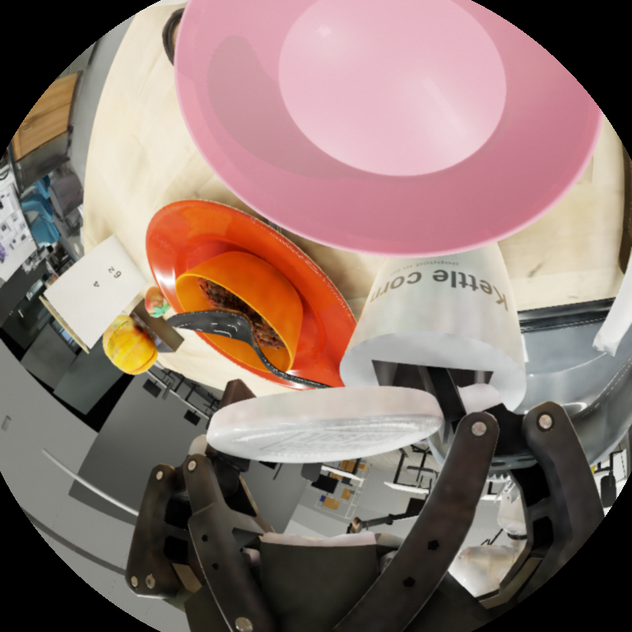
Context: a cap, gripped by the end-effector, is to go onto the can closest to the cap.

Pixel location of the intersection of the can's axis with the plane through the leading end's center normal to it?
(415, 457)

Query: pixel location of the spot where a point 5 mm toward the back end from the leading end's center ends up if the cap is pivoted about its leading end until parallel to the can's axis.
(320, 443)

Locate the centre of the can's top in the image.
(429, 395)

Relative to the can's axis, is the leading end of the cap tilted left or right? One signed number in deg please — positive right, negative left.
-26

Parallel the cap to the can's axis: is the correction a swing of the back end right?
No

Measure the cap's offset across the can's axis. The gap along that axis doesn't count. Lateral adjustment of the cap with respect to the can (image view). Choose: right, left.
Right

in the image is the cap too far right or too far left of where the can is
too far left

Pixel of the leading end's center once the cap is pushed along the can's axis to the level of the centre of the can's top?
(349, 372)

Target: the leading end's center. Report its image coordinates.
(325, 430)

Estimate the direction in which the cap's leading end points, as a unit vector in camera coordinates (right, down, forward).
[-0.06, -0.76, 0.65]

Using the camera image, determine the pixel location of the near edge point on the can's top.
(464, 335)

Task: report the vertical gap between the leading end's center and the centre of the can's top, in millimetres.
24.4 mm
